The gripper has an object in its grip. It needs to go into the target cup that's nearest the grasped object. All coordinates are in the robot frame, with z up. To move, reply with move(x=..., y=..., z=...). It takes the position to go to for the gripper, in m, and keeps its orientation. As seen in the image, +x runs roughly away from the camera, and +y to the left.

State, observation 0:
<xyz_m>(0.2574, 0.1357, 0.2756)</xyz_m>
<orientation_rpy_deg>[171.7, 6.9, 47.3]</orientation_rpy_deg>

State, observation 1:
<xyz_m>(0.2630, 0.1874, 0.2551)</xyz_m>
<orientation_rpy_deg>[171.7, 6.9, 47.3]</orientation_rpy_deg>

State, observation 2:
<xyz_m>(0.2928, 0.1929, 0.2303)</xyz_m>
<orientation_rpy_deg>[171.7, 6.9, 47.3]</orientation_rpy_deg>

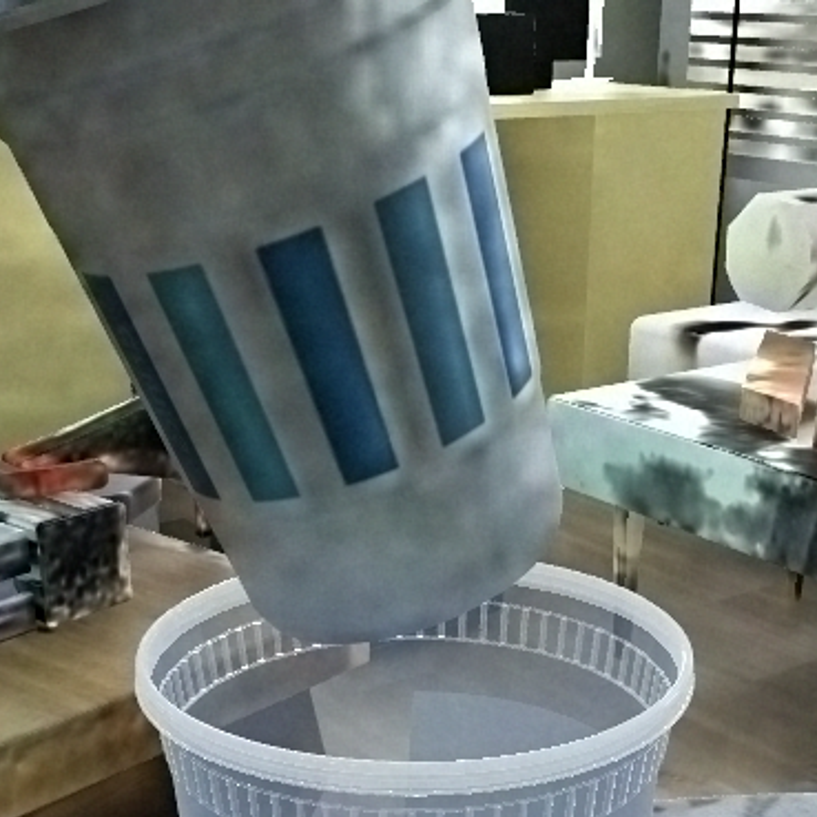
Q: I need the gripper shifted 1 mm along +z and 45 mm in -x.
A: move(x=0.2478, y=0.1929, z=0.2313)
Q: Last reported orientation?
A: [171.7, 6.9, 47.3]
